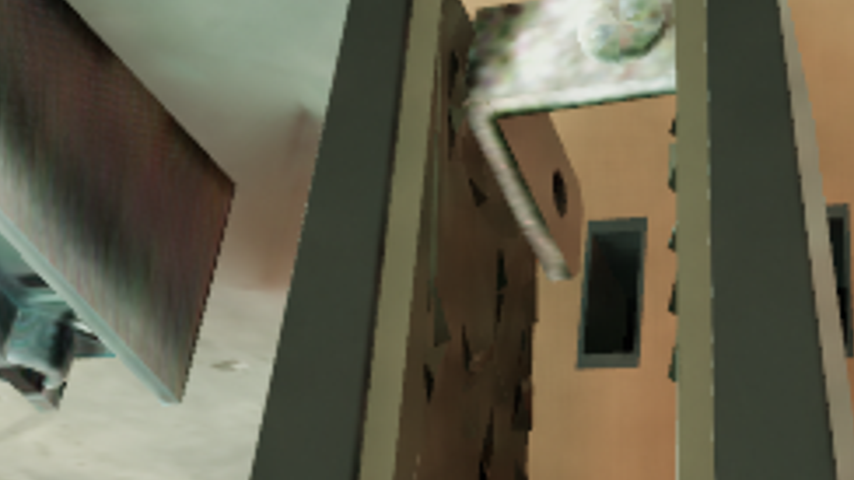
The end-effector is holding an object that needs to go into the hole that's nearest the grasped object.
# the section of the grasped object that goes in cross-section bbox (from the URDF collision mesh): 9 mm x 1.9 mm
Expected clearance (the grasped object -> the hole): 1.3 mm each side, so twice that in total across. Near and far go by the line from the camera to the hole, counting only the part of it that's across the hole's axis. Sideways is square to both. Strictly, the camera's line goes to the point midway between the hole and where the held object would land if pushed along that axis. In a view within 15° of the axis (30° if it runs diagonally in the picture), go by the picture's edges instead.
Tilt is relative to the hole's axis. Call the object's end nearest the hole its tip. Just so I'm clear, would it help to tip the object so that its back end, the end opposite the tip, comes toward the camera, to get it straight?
Yes
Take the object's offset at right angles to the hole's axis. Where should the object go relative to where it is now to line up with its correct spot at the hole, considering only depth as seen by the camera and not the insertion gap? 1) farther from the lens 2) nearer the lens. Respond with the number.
1
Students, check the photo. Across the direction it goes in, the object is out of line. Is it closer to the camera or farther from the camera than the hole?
Closer
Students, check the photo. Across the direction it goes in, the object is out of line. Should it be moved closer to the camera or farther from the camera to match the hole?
Farther
